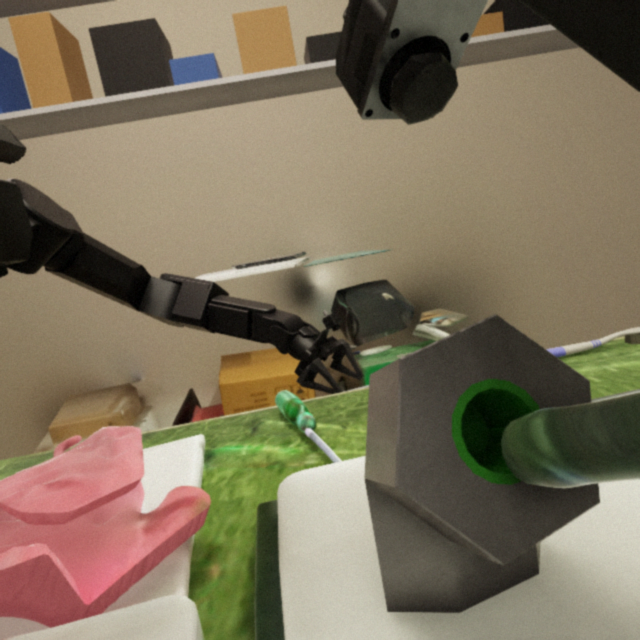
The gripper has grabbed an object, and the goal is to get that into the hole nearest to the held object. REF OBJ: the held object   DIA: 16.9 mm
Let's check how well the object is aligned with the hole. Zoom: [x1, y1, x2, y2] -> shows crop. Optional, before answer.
[400, 320, 640, 560]
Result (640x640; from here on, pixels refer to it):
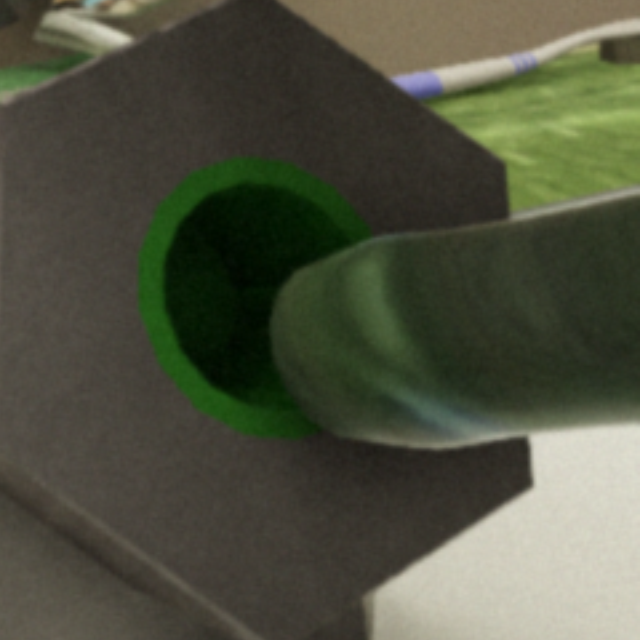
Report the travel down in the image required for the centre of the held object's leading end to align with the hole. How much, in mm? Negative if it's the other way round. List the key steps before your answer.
Leading end at (327, 351), hole at (267, 293)
Gap along the axis ≈ 6.7 mm
Pushed straight in, it lands at (286, 350)
Its miss has a component of 56.8 px down in the image
Scale that way ≈ 10.8 px/mm
Offset = 56.8 / 10.8 = 5.3 mm
Answer: -5.3
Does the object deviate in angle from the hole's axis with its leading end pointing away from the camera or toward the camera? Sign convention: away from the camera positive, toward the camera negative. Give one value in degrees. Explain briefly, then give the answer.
If it were straight, the object would be seen about 33° from end-on
It's seen about 41° from end-on
Its back end leans 41 - 33 = 8° away from the camera, so its leading end points toward the camera
Answer: -8
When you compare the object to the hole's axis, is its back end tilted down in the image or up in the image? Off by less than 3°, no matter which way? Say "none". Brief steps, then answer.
Leading end at (327, 351)
20 mm back along its center line: (510, 325)
If it were straight, that would be at (486, 356)
The difference has a component of 30.2 px up in the image
At about 14.01 px/mm, that's 30.2 / 14.01 = 2.2 mm
Its back end leans asin(2.2 / 20) = 6° that way, so its leading end points down in the image
Answer: up
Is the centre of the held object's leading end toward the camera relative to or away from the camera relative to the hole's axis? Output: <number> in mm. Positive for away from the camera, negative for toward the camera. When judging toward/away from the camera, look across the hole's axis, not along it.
1.3
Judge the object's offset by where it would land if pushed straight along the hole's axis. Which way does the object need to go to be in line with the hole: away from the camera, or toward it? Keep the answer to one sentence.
It needs to go toward the camera.
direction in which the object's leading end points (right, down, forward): [-0.29, 0.36, 0.89]
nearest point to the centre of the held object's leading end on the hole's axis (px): (307, 291)
